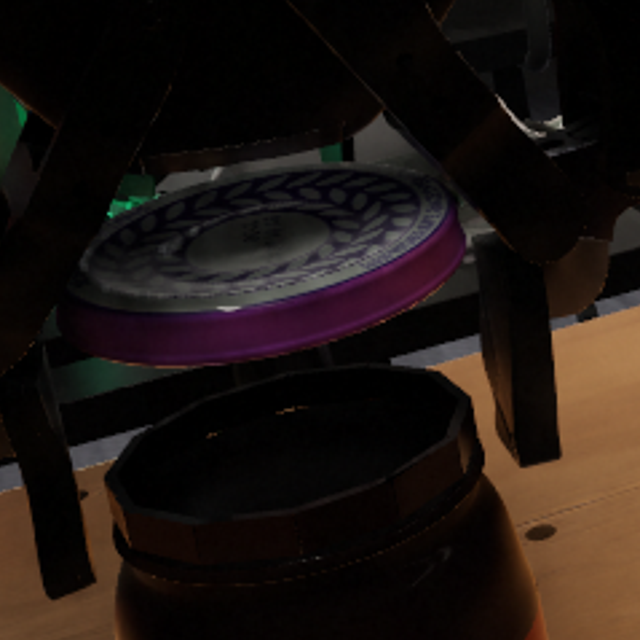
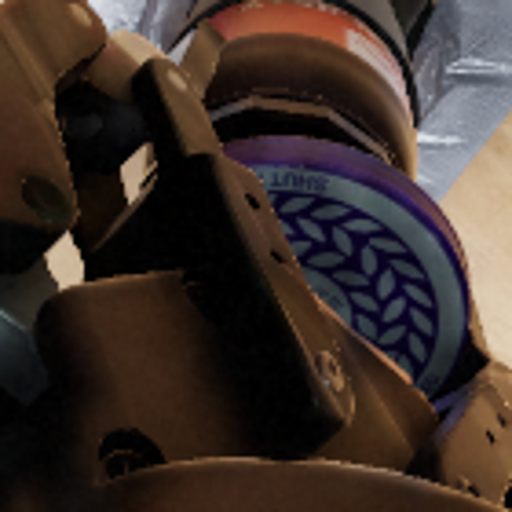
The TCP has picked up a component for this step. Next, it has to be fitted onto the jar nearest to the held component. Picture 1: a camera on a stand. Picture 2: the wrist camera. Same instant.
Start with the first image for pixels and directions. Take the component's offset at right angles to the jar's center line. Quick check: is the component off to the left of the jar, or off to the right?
It's off to the right.
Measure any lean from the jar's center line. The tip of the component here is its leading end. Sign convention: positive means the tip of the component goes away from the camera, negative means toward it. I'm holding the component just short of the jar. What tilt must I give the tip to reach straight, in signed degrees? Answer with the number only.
-3
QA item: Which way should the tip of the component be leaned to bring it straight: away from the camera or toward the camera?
The tip should be leaned 3° toward the camera.
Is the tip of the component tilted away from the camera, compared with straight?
Yes
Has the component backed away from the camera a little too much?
Yes
